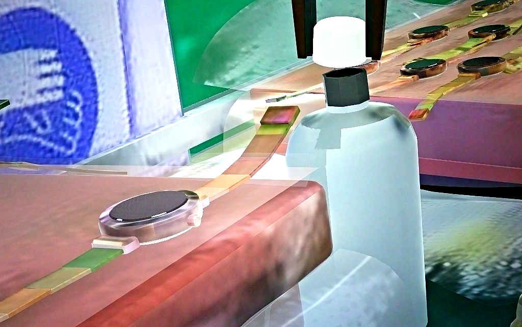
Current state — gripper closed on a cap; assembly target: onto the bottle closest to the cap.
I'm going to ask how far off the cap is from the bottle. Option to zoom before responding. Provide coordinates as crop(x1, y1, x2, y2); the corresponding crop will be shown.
crop(290, 0, 390, 100)
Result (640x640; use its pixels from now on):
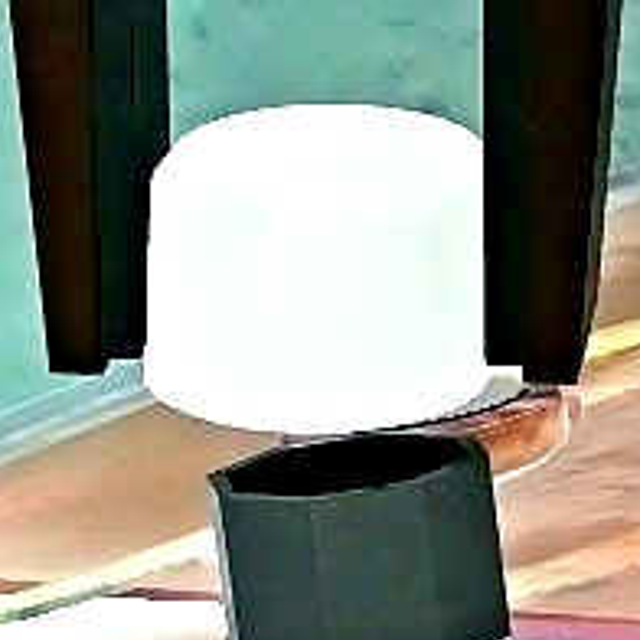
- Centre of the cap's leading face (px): (316, 371)
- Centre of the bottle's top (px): (344, 465)
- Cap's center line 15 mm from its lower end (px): (316, 194)
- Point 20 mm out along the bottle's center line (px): (312, 221)
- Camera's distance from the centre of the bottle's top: 54.9 cm
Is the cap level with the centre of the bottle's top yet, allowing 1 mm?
No
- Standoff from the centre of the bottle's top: 7.0 mm
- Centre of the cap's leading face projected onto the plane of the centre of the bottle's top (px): (328, 456)
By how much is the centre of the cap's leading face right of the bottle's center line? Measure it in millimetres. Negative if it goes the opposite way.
-1.2
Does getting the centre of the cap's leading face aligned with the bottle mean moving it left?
No
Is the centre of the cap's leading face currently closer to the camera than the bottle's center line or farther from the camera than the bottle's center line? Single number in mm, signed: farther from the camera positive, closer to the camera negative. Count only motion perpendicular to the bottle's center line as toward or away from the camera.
4.3
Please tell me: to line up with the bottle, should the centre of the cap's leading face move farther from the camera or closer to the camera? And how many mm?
Closer, 4.3 mm
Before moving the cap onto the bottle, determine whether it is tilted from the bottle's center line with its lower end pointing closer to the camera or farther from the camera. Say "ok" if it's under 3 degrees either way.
Farther
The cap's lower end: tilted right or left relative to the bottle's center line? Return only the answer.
Left
